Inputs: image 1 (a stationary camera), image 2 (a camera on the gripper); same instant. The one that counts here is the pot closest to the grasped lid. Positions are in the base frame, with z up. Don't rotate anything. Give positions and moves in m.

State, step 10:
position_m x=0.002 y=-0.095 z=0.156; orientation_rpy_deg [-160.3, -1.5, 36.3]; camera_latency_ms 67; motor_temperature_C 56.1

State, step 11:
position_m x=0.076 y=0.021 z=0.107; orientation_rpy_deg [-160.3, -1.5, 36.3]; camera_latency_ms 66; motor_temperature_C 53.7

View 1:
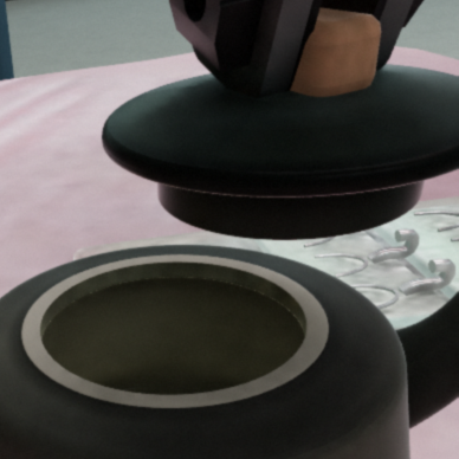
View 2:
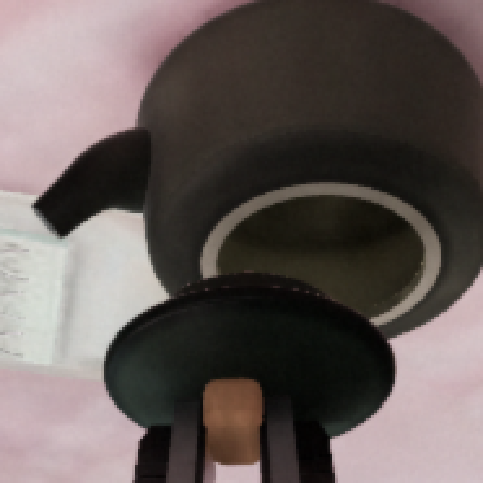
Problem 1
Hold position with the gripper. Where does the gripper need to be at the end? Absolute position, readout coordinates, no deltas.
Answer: x=0.076 y=0.021 z=0.107
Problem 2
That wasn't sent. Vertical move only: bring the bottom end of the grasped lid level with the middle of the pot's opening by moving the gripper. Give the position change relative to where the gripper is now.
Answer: x=0.000 y=0.000 z=-0.025
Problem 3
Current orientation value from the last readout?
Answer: [-160.3, -1.5, 36.3]
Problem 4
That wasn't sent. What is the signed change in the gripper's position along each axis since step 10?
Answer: x=0.074 y=0.116 z=-0.049
